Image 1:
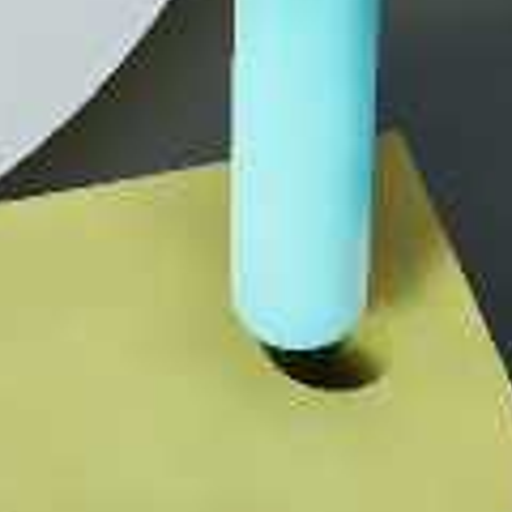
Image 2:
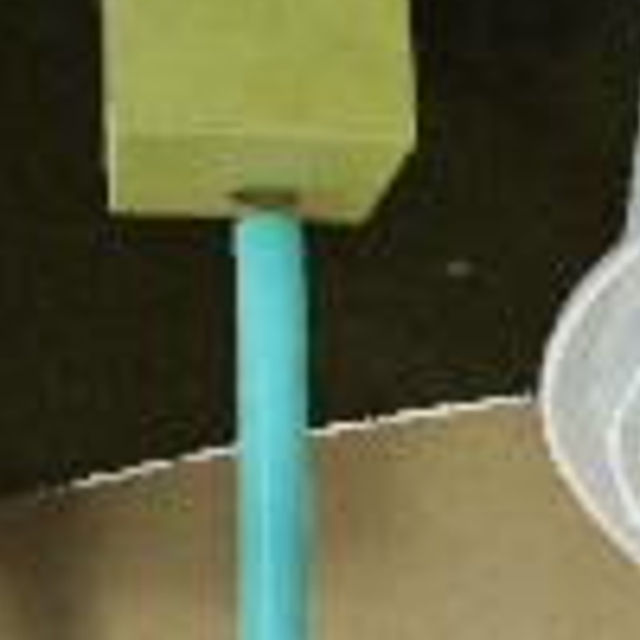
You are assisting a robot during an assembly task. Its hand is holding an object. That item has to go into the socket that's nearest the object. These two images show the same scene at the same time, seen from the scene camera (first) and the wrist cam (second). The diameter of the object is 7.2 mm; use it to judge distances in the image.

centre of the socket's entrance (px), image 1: [329, 332]
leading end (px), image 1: [298, 301]
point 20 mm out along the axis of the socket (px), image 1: [390, 101]
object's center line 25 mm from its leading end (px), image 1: [306, 27]
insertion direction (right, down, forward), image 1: [-0.17, 0.58, 0.80]
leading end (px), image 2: [267, 221]
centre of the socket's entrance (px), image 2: [265, 196]
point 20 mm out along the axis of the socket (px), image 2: [270, 361]
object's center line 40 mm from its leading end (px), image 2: [274, 557]
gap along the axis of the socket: 4 mm
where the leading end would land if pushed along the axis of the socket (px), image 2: [266, 190]
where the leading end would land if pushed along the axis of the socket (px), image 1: [287, 343]

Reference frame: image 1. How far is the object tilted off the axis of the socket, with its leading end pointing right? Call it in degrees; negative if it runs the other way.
7

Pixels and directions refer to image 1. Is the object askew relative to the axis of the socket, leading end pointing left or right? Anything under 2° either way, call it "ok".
right

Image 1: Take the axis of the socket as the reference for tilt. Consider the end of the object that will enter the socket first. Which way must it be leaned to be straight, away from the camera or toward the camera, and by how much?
Toward the camera, 6°

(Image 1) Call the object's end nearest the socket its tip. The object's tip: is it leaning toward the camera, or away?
away

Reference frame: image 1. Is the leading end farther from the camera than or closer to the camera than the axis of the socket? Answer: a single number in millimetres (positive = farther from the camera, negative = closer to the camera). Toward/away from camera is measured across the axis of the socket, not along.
-1

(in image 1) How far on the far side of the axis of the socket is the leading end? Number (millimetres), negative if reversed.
-1
